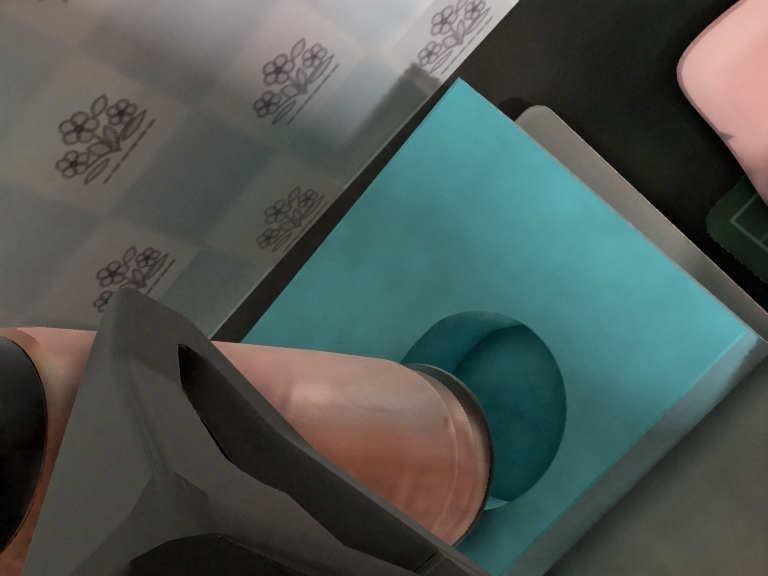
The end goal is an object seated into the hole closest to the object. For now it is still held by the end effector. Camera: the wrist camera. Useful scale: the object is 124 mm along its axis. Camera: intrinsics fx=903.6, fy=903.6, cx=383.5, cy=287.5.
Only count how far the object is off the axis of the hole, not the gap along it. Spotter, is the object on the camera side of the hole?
No
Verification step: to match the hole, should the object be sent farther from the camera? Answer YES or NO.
NO
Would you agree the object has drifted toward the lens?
No
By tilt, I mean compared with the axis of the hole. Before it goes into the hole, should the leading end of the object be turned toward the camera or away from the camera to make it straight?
away
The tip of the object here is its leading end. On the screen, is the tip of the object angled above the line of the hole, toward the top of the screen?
No
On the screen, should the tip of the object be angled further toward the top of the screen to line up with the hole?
Yes
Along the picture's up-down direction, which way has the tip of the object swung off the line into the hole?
Downward
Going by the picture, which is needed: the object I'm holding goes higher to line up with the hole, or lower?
higher
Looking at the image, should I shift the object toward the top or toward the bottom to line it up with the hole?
Shift it toward the top of the image.
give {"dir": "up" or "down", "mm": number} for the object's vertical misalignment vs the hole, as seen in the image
{"dir": "down", "mm": 13}
